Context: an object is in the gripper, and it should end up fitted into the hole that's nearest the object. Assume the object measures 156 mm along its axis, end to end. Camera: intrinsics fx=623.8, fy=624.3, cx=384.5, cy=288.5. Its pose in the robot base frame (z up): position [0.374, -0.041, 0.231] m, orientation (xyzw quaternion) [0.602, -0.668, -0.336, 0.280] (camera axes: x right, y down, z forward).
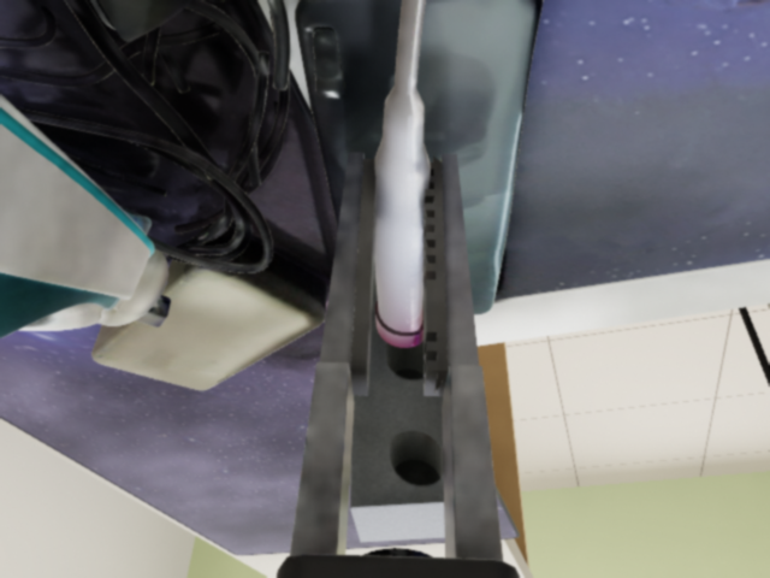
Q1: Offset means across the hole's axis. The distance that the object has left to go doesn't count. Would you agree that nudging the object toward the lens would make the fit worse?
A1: Yes
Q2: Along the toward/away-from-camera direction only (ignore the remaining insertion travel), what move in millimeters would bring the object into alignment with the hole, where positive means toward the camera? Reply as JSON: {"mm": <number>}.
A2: {"mm": -1}
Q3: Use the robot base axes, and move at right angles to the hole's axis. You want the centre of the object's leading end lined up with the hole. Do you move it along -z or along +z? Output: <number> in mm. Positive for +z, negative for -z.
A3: -2
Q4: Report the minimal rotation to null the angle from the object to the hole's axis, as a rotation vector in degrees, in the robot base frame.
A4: [0, -1, 4]
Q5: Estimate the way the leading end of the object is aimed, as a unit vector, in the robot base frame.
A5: [-0.99, 0.12, 0.02]
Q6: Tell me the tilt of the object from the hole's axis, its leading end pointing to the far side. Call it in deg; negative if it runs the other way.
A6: -1
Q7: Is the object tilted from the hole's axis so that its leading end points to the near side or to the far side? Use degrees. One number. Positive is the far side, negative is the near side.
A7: -1
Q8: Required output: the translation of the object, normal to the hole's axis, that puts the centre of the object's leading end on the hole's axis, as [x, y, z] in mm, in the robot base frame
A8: [-0.1, -2.2, -1.6]
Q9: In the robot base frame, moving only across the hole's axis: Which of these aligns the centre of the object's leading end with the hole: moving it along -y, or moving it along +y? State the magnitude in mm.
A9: -y, 2 mm
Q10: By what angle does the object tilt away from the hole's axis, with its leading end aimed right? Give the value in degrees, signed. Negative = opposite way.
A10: -4
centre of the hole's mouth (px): [409, 357]
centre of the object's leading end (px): [400, 327]
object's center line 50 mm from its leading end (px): [404, 204]
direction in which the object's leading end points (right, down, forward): [0.00, 0.63, 0.77]
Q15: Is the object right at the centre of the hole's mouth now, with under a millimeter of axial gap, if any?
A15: no
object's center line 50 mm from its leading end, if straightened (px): [391, 207]
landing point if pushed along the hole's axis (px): [402, 361]
